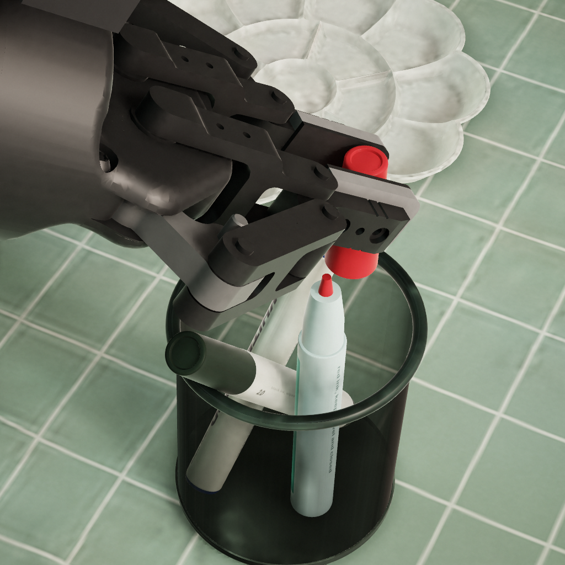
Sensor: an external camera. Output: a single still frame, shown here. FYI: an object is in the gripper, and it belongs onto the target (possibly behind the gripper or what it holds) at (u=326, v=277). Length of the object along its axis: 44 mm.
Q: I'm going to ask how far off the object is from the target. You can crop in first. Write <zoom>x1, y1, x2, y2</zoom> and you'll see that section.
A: <zoom>300, 200, 400, 300</zoom>
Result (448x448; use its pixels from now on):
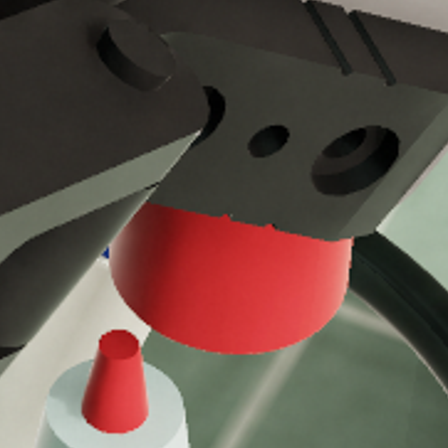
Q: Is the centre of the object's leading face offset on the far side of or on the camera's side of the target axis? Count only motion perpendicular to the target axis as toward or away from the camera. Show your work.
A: Bottom at (228, 267), target at (119, 345)
Gap along the axis ≈ 5.1 mm
Pushed straight on, it lands at (223, 314)
Its miss has a component of 38.4 px away from the camera
Scale that way ≈ 10.35 px/mm
Offset = 38.4 / 10.35 = 3.7 mm
=> Far side
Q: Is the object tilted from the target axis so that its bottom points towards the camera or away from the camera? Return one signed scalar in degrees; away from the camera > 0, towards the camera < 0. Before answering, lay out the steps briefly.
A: If it were straight, the object would be seen about 42° from end-on
It's seen about 43° from end-on
Its rear end leans 43 - 42 = 1° away from the camera, so its bottom points towards the camera
=> -1
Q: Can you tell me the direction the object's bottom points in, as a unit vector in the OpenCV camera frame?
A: [-0.07, 0.67, 0.74]
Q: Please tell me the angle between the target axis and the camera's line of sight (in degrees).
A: 42°
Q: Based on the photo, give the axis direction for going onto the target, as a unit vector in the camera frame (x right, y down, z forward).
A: [-0.03, 0.66, 0.75]
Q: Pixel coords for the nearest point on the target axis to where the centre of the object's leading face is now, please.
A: (122, 297)
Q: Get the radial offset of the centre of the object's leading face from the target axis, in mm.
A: 8.2 mm
